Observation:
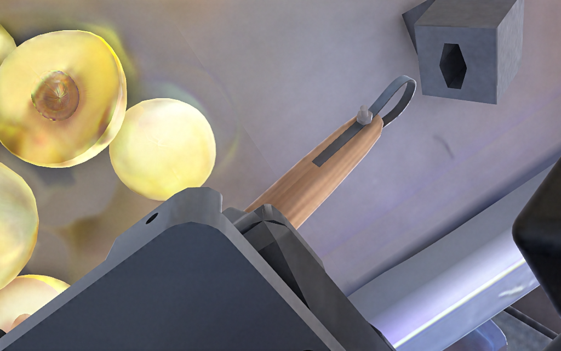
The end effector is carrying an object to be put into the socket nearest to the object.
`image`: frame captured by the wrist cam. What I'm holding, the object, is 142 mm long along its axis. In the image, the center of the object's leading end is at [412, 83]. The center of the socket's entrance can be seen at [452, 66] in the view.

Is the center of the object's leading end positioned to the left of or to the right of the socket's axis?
Left

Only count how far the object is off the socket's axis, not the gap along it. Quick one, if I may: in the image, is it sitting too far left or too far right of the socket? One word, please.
left

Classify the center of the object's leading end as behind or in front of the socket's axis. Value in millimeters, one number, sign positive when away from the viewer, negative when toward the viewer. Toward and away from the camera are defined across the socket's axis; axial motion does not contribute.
-2.6

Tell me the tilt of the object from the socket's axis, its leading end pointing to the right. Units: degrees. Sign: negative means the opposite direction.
6.9

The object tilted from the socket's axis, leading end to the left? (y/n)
No

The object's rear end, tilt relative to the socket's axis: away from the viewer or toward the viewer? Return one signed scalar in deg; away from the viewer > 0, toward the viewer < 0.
13.5

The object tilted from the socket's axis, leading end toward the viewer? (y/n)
Yes

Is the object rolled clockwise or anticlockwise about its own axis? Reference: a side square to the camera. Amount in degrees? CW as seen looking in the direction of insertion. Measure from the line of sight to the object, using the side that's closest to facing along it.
27.1° anticlockwise

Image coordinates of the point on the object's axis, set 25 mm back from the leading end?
[373, 121]

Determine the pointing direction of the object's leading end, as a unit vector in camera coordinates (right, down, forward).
[0.71, -0.67, 0.23]

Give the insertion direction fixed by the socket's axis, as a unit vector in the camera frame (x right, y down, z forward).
[0.59, -0.66, 0.47]

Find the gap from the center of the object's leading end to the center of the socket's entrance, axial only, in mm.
25.7

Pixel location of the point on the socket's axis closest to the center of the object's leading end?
[427, 100]

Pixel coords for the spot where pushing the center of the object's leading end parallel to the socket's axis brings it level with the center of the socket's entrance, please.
[438, 51]

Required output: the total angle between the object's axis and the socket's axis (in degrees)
15.1
